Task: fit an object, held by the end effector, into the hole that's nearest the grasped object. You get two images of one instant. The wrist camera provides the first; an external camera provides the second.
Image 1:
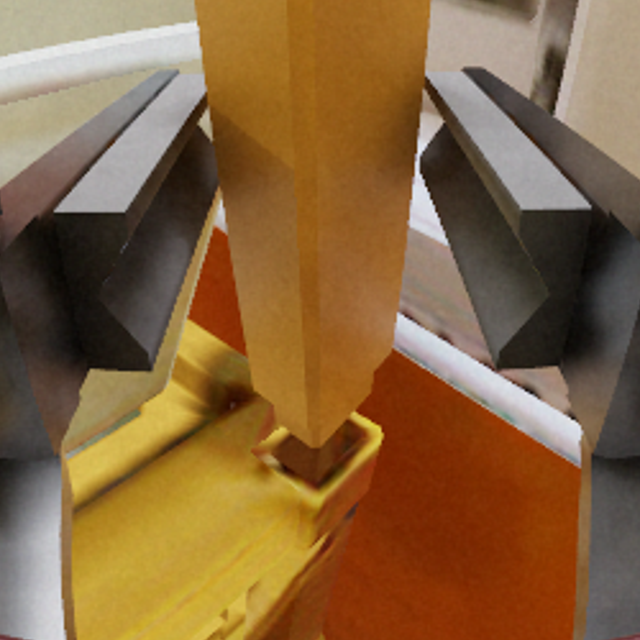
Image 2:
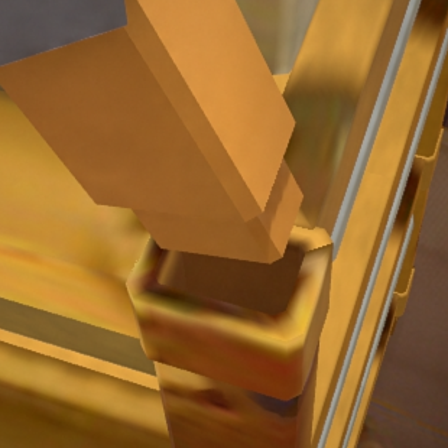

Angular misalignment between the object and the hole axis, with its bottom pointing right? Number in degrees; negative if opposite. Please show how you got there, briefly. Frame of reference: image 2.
Bottom at [227, 218]
50 mm back along its center line: [116, 45]
If it were straight, that would be at [213, 35]
The difference has a component of 98.7 px left
At about 6.75 px/mm, that's 98.7 / 6.75 = 14.6 mm
Its upper end leans asin(14.6 / 50) = 17° that way, so its bottom points right
Answer: 17
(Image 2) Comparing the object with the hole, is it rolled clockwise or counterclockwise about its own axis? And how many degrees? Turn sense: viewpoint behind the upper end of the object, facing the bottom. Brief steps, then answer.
Across its bottom, its midline runs from [213, 255] to [241, 182]
Matched to the hole, that would run from [214, 255] to [240, 182]
So it's rolled about 1° clockwise
Answer: 1° clockwise
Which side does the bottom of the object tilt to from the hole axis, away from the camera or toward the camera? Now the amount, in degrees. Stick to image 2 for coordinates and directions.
2° toward
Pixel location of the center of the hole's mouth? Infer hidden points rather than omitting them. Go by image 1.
[317, 442]
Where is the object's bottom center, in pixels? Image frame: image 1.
[324, 403]
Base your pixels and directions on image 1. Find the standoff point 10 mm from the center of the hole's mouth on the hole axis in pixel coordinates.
[321, 419]
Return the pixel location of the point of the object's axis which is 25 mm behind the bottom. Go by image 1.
[324, 353]
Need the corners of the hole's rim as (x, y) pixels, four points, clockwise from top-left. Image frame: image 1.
[265, 451], [322, 405], [367, 432], [312, 483]
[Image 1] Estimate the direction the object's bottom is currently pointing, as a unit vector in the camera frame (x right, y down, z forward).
[0.02, 0.74, 0.67]
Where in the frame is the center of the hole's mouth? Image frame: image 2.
[229, 263]
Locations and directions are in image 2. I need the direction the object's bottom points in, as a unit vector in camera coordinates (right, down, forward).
[0.42, 0.52, 0.74]
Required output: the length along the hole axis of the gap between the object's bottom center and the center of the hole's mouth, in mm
16.3
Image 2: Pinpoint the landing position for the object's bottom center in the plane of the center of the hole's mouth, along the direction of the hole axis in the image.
[231, 262]
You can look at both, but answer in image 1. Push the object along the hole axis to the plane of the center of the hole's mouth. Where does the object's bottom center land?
[317, 441]
